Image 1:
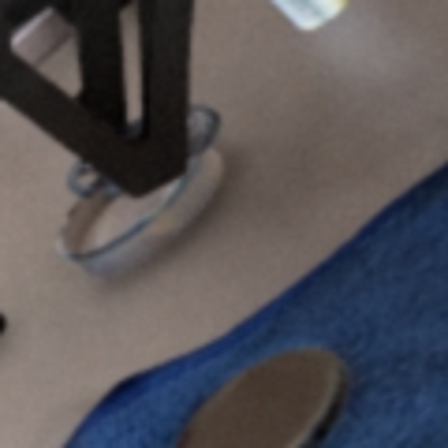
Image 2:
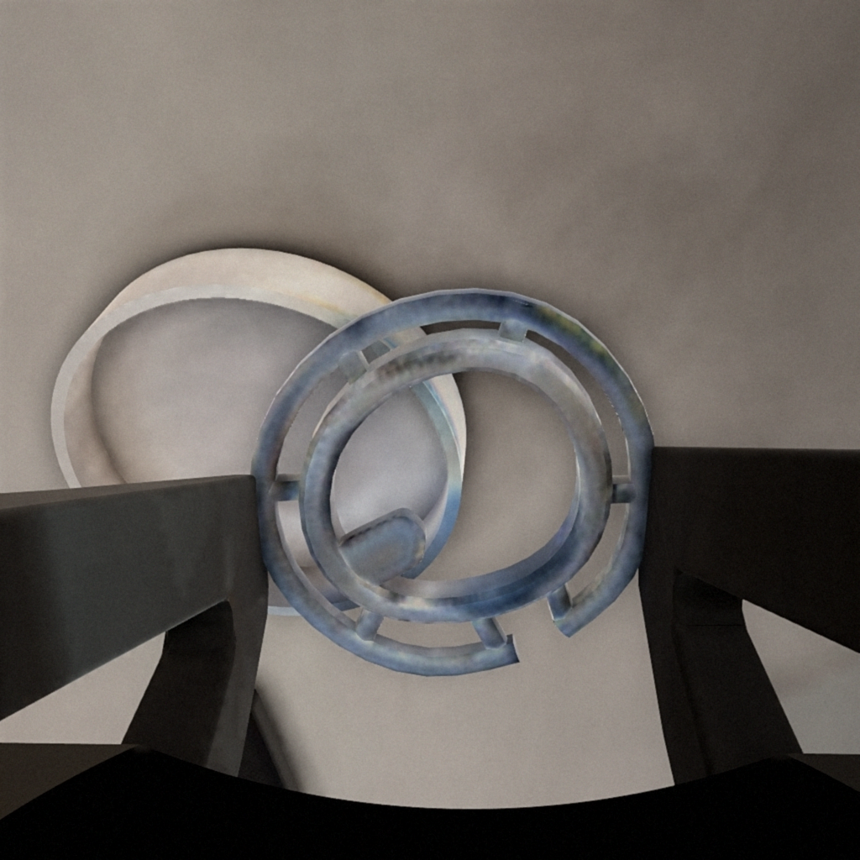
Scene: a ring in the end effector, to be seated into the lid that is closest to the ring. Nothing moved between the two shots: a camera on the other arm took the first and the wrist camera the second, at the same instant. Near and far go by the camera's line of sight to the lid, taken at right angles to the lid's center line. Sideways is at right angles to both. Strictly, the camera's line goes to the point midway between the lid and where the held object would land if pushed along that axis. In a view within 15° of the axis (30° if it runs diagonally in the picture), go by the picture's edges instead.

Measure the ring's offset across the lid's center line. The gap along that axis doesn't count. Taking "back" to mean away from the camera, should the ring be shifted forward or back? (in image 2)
back

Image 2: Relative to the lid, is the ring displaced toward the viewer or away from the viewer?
Toward the viewer

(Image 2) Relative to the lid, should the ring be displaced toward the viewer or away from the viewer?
Away from the viewer

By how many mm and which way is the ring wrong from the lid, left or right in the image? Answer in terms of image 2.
21.0 mm right

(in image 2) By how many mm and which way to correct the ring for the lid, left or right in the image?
21.0 mm left

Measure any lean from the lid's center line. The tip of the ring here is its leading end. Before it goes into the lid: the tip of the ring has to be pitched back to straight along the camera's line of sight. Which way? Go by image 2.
Toward the lens

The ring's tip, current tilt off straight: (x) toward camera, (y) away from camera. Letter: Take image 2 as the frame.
y
